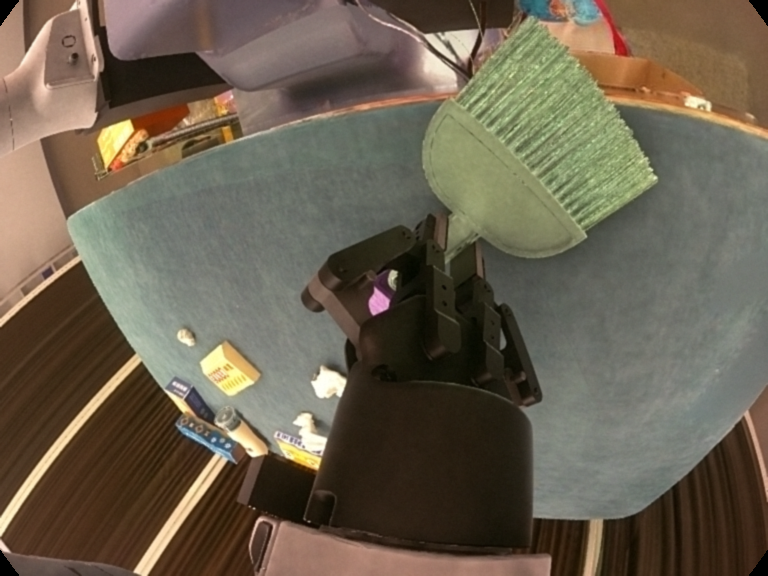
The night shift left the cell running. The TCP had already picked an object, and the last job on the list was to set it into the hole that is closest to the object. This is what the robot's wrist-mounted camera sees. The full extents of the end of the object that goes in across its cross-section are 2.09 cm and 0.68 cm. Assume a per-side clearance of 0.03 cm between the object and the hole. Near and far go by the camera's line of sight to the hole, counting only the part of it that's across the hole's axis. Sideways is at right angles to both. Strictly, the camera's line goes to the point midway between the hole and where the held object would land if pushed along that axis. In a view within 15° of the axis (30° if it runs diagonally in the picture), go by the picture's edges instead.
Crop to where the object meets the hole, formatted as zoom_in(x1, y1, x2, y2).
zoom_in(350, 240, 450, 340)
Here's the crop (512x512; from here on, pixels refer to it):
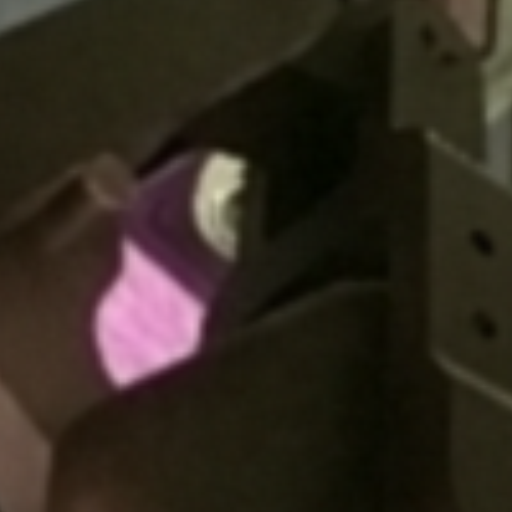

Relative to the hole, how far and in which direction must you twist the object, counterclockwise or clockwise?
Twist it 12.0° clockwise.

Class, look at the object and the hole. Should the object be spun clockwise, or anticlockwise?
clockwise

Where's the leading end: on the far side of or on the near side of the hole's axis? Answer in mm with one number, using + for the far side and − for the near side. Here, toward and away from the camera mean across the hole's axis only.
+5

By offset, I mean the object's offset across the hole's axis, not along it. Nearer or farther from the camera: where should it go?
nearer

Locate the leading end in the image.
(225, 240)

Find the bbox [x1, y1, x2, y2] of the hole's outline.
[142, 196, 270, 322]

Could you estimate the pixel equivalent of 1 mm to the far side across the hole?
4.4

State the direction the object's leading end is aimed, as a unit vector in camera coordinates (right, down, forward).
[-0.57, 0.50, 0.65]

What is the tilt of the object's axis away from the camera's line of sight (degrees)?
50.8°

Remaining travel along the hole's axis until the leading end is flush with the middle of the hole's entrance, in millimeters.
1 mm

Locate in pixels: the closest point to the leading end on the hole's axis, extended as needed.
(211, 256)

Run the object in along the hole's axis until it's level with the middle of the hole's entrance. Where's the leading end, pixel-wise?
(222, 243)
